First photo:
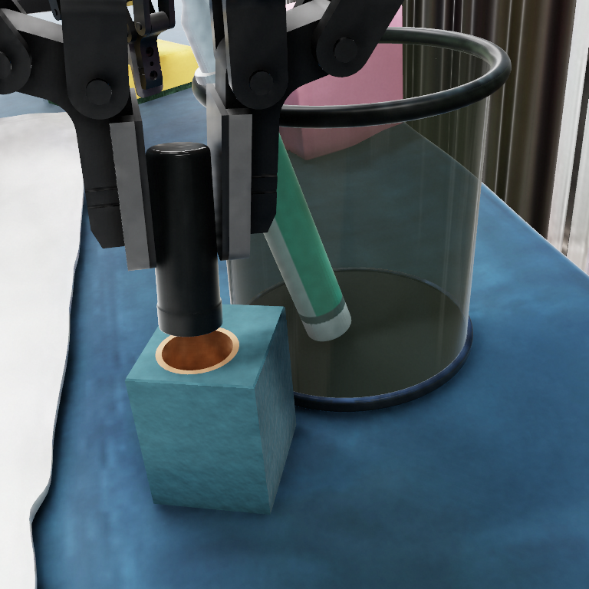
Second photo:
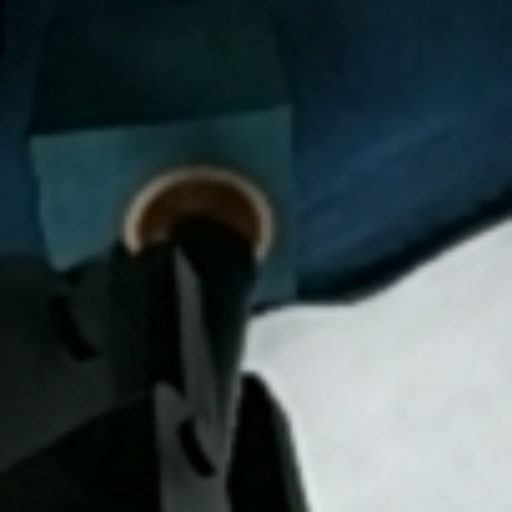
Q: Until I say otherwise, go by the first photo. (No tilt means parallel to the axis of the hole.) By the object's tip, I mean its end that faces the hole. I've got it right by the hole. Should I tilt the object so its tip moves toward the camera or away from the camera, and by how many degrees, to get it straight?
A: Tip away from the camera, 9°

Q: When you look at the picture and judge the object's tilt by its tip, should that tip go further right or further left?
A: The tip should go further right.

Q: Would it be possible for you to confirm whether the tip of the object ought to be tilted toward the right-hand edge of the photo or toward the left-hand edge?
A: It ought to be tilted toward the right-hand edge.
